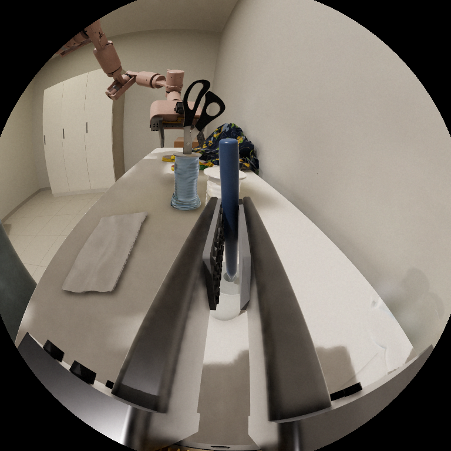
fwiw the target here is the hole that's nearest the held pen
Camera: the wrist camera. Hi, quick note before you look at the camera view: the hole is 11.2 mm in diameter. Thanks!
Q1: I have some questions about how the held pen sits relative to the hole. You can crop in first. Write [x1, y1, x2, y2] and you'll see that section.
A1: [180, 230, 280, 330]
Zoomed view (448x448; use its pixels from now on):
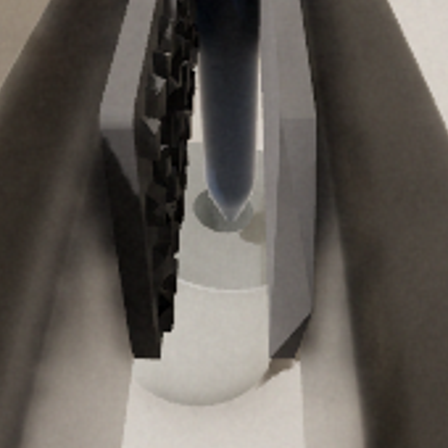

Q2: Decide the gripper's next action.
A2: Swing the held pen's back end 7° to the right and 10° further from the camera, pivoting on its lower end. Move the held pen 1.7 mm to the left and 8.3 mm further from the camera. Then guide it straight in.
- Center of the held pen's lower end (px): (230, 220)
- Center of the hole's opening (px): (223, 209)
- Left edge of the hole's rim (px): (193, 202)
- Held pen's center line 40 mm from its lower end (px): (228, 65)
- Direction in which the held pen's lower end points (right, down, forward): [0.04, 0.75, 0.66]
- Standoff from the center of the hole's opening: 7.3 mm
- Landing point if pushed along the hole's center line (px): (224, 245)
